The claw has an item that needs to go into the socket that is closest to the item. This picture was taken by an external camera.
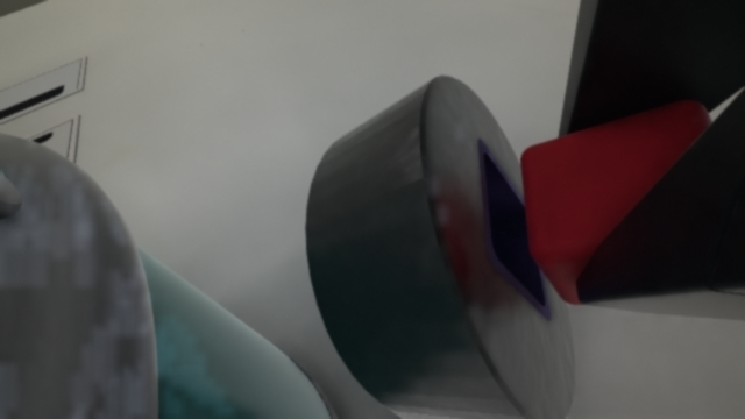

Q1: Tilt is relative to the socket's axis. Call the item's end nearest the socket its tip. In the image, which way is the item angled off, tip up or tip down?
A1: Tip up
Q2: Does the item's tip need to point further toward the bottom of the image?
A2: Yes
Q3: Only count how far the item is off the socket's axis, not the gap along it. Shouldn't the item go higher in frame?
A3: Yes
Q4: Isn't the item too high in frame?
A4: No
